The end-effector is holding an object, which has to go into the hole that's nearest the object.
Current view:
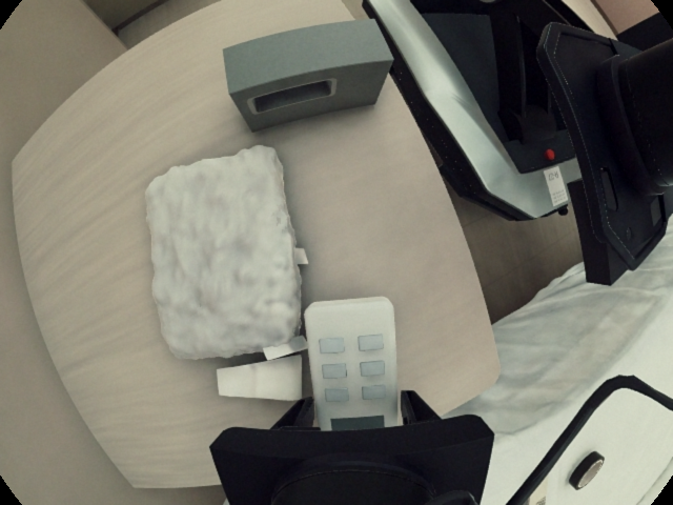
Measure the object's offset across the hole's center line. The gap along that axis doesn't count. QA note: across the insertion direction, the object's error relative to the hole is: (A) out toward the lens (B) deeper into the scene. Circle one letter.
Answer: A

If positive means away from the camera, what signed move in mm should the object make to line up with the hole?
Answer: +6.3 mm

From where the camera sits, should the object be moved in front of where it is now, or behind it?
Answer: behind

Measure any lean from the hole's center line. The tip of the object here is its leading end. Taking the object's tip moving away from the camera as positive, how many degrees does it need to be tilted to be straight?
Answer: -4°

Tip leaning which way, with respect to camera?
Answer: Away from the camera.

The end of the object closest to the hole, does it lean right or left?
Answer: It leans right.

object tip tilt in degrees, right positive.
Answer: 10
